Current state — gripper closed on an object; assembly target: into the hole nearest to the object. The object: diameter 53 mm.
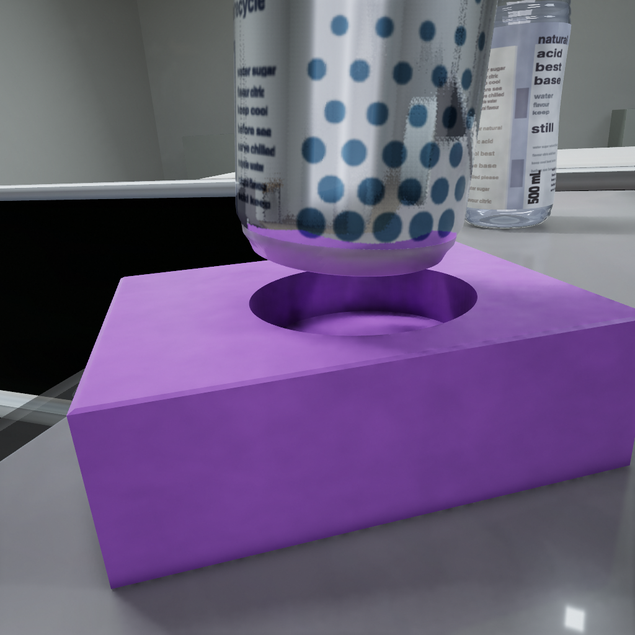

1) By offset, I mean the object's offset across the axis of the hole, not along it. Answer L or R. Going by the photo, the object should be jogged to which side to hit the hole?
R

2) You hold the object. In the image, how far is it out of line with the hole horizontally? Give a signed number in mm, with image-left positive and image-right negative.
+3 mm

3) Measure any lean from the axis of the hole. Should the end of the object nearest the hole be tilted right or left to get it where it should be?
right

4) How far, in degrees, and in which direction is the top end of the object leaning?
6° to the right

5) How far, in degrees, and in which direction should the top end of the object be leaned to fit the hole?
6° to the left
